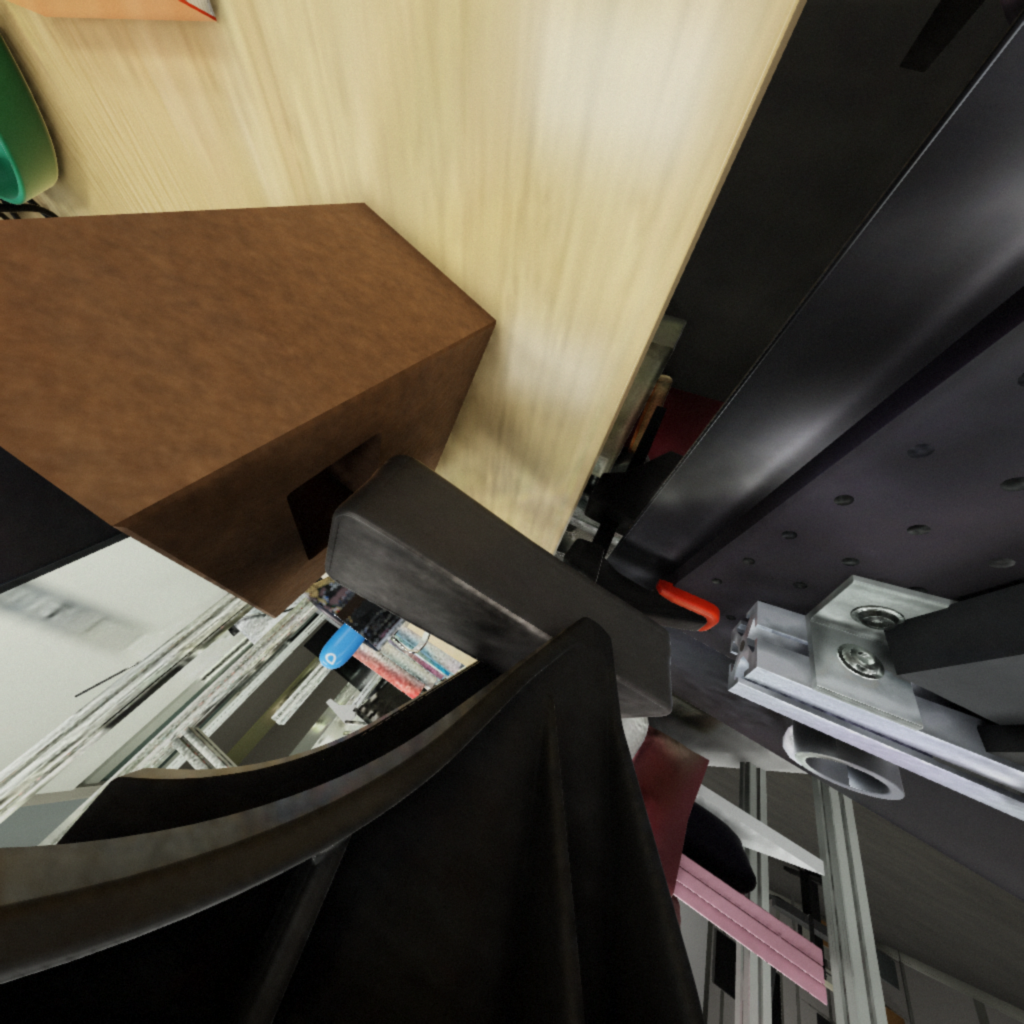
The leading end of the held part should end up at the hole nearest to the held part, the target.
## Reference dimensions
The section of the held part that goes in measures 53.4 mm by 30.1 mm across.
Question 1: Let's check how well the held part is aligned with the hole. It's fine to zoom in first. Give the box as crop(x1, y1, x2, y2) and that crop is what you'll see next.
crop(200, 320, 670, 790)
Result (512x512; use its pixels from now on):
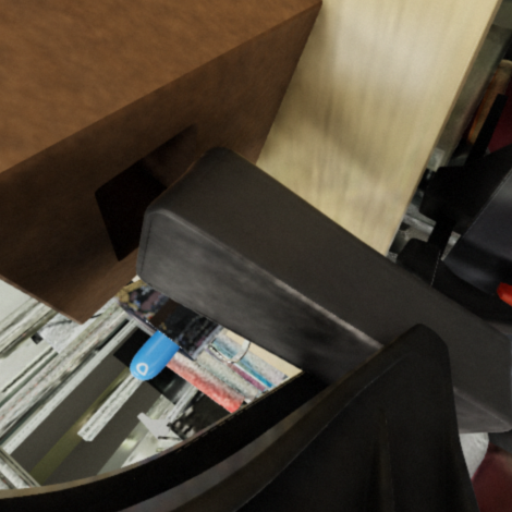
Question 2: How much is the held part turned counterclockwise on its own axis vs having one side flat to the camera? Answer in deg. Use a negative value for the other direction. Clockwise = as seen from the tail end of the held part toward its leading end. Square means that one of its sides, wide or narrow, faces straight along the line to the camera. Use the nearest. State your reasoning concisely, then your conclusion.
Across its leading end, its midline runs from [134, 244] to [196, 183]
Square to the camera, that would run from [137, 249] to [197, 174]
So it's rolled about 29° clockwise
So: -29
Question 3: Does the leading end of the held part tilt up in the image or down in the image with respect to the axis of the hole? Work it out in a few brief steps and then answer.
Leading end at [168, 210]
50 mm back along its center line: [298, 291]
If it were straight, that would be at [290, 305]
The difference has a component of 16.7 px up in the image
At about 3.07 px/mm, that's 16.7 / 3.07 = 5.4 mm
Its tail end leans asin(5.4 / 50) = 6° that way, so its leading end points down in the image
So: Down
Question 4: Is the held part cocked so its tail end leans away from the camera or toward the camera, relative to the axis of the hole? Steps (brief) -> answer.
If it were straight, the held part would be seen about 73° from end-on
It's seen about 77° from end-on
Its tail end leans 77 - 73 = 4° away from the camera, so its leading end points toward the camera
So: Away
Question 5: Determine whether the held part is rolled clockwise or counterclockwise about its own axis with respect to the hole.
Clockwise
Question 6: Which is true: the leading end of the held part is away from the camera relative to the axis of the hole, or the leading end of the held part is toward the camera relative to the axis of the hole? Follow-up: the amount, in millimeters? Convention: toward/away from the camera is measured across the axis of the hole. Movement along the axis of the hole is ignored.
Away, 3.0 mm
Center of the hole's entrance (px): [154, 201]
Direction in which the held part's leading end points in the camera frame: [-0.81, -0.56, -0.17]
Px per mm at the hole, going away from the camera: 1.1
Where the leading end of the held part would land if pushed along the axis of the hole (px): [157, 202]
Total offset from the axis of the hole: 3.0 mm
